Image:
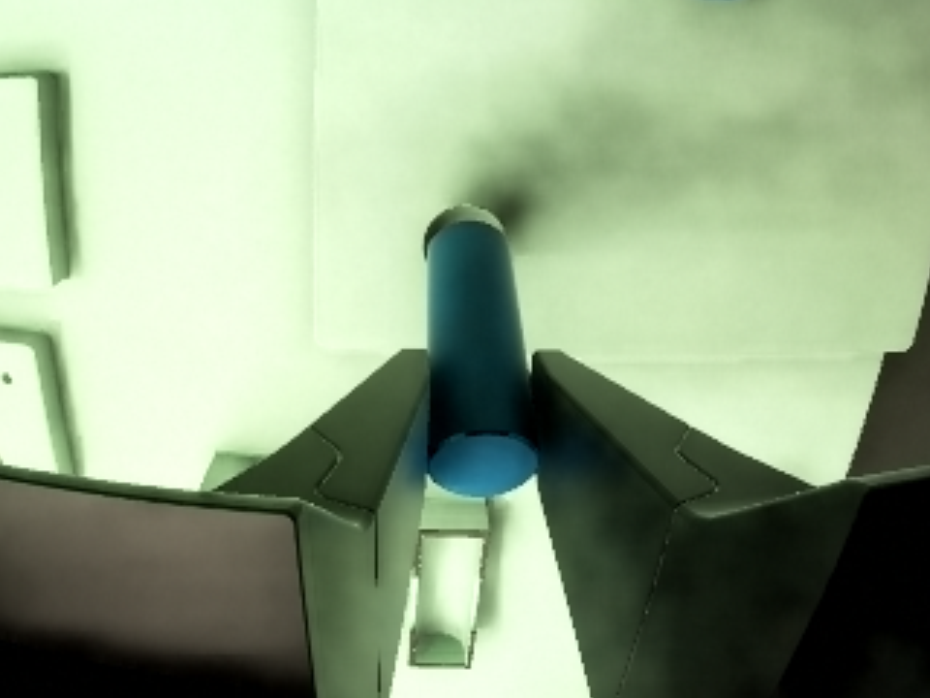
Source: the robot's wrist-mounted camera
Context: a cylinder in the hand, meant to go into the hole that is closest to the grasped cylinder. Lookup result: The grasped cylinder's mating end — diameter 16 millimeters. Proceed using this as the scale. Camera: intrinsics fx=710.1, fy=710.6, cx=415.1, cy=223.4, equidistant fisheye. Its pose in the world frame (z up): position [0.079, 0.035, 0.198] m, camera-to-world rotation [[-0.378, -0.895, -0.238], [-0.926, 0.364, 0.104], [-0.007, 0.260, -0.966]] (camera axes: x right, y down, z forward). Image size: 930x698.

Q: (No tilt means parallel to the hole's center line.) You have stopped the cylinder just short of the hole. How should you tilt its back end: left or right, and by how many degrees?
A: Right, 4.7°
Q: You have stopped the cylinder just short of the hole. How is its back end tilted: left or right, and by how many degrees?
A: Left, 4.7°
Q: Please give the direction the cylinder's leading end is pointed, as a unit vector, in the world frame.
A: [0.30, -0.14, -0.94]
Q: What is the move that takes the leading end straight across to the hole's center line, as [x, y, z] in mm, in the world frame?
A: [-0.9, 0.6, 0.0]
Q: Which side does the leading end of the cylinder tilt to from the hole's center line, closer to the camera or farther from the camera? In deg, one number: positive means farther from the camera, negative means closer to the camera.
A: -18.8
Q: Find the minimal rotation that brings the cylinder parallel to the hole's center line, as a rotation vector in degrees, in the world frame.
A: [8, 18, 0]
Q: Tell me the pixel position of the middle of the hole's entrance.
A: (465, 246)
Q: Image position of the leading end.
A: (469, 253)
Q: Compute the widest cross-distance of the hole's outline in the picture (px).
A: 83
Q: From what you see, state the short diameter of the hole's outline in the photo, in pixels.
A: 79
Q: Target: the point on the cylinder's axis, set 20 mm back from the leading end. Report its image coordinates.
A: (474, 325)
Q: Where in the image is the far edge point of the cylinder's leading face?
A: (476, 285)
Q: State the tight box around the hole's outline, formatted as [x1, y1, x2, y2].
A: [424, 205, 506, 284]
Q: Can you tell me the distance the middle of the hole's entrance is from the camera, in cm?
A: 14.4 cm
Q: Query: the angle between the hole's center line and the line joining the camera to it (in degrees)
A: 17.2
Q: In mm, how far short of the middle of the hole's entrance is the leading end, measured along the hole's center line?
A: 9 mm
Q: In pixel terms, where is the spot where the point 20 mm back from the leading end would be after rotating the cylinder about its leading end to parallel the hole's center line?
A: (477, 290)
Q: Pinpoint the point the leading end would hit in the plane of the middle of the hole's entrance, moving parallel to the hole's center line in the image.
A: (466, 240)
